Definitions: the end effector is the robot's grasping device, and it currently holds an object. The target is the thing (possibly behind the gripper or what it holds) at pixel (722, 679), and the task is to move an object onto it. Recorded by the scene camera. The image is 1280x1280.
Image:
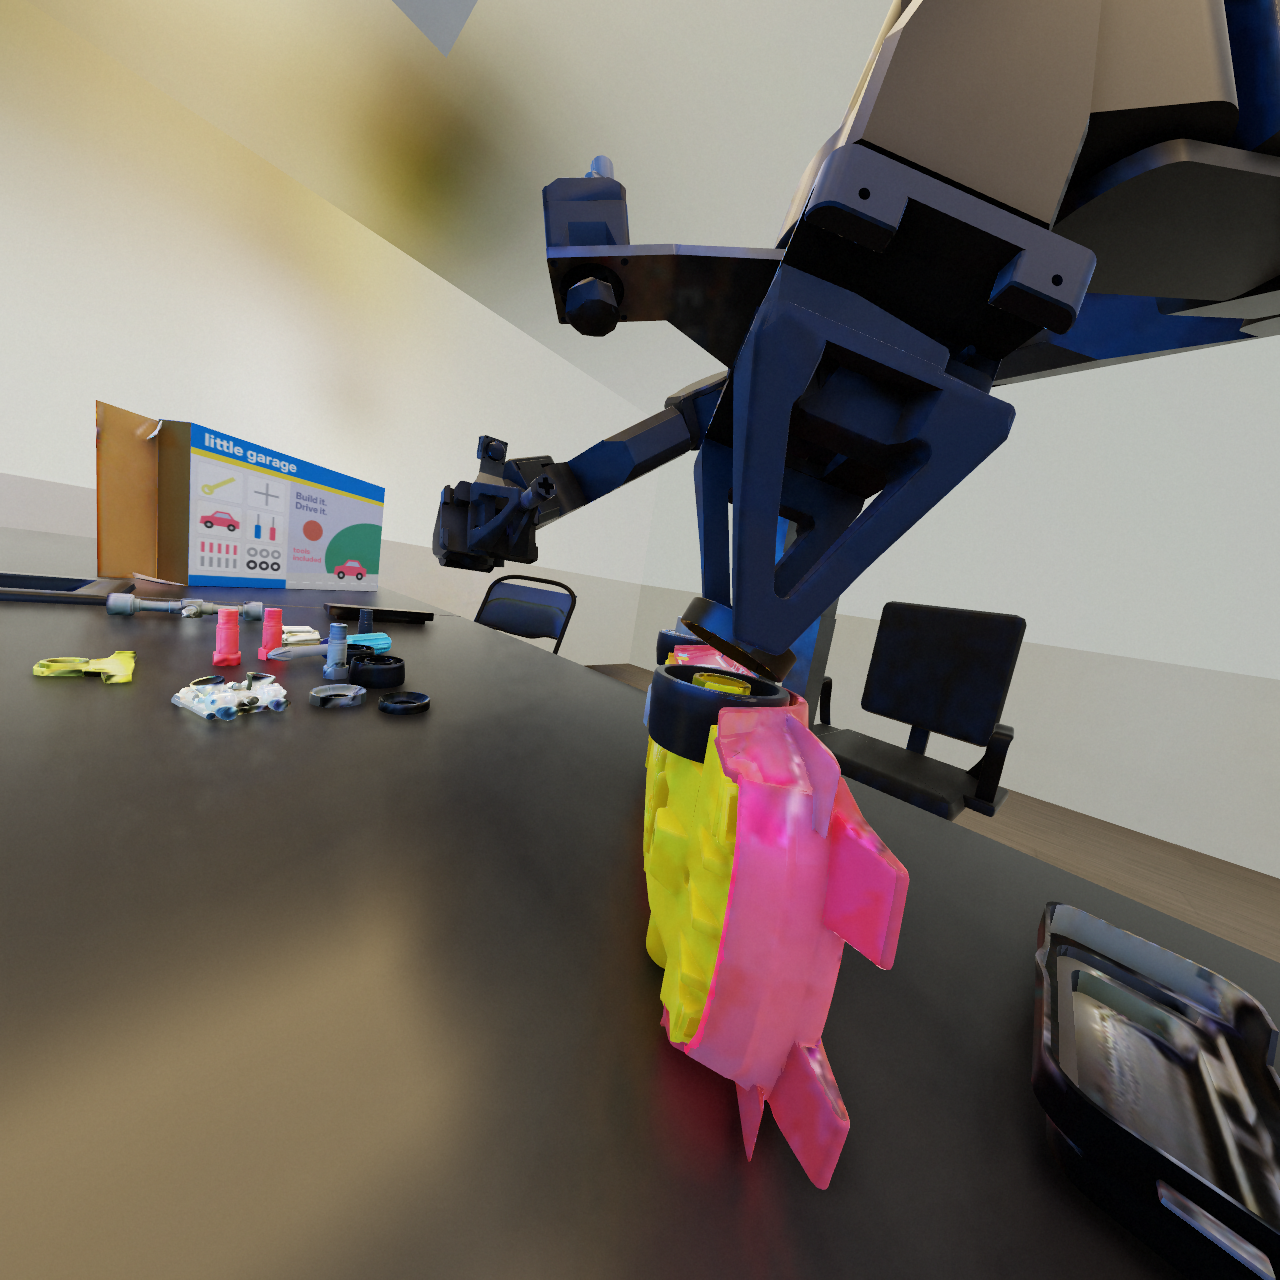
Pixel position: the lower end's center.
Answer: [728, 651]
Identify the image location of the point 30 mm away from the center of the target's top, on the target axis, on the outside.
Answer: [738, 594]
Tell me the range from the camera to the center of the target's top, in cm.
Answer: 14.5 cm
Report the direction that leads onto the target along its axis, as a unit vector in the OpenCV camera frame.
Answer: [-0.16, 0.98, 0.12]
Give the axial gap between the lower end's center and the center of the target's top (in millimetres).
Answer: 11
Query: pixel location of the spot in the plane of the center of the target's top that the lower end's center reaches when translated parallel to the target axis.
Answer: [722, 683]
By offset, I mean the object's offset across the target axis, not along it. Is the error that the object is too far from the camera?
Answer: No
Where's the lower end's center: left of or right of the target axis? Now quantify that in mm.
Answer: 0 mm
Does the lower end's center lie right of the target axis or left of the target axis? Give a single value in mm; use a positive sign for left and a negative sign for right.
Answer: 0
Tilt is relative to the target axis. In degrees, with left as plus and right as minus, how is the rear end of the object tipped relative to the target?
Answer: -22°
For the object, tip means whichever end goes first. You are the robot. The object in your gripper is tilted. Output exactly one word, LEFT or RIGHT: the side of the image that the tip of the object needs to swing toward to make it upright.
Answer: RIGHT
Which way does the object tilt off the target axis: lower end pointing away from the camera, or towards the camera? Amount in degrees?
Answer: 14 degrees towards
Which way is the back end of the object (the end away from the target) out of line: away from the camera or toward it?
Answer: Away from the camera
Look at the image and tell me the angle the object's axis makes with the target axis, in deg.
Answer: 26
